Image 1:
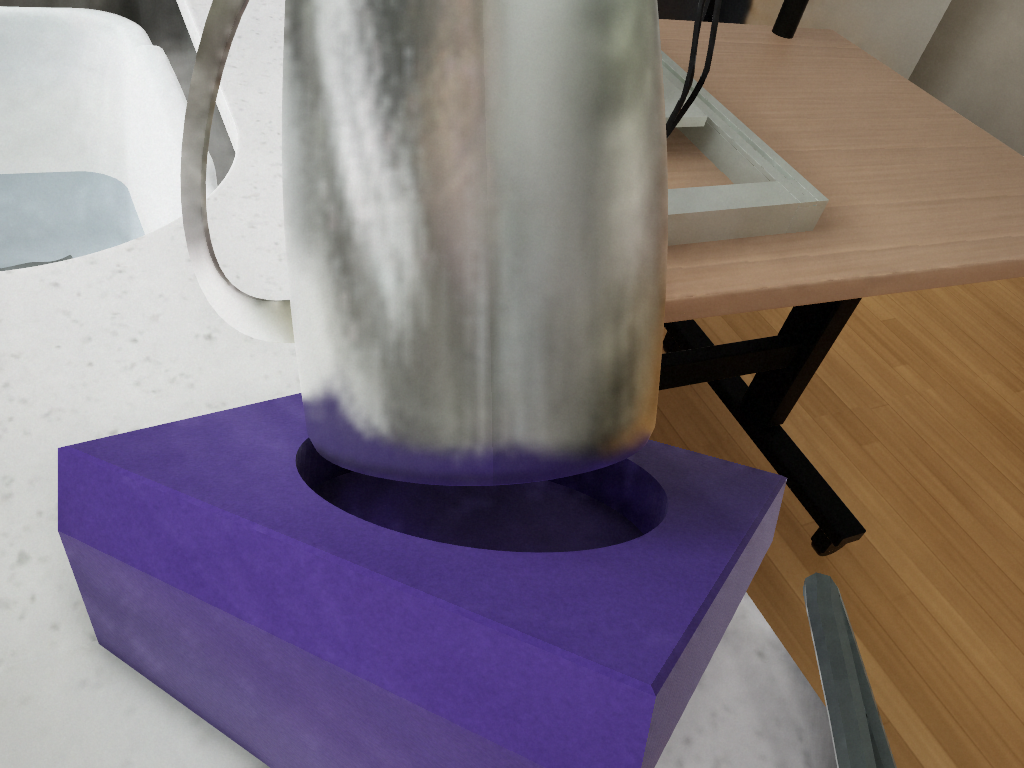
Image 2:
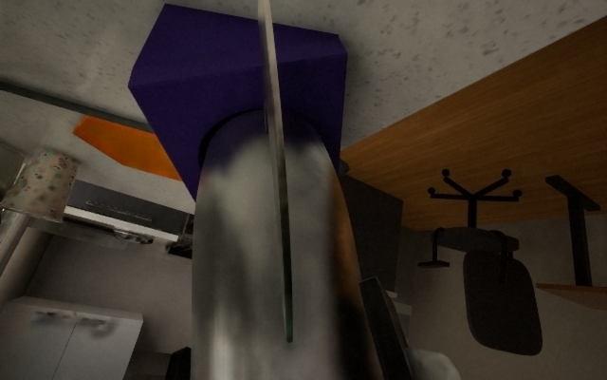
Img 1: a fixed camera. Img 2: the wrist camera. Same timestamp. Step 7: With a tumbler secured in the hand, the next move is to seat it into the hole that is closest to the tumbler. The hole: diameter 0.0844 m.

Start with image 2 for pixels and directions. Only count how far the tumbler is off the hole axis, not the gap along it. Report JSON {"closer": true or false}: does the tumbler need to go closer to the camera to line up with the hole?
{"closer": false}
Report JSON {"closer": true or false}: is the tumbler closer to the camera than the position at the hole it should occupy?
{"closer": true}
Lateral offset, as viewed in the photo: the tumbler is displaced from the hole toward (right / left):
Right
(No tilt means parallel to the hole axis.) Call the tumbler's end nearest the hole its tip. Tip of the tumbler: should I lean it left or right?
Left.
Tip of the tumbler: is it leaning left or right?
Right.
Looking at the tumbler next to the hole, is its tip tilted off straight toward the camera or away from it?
Its tip is tilted off away from the camera.
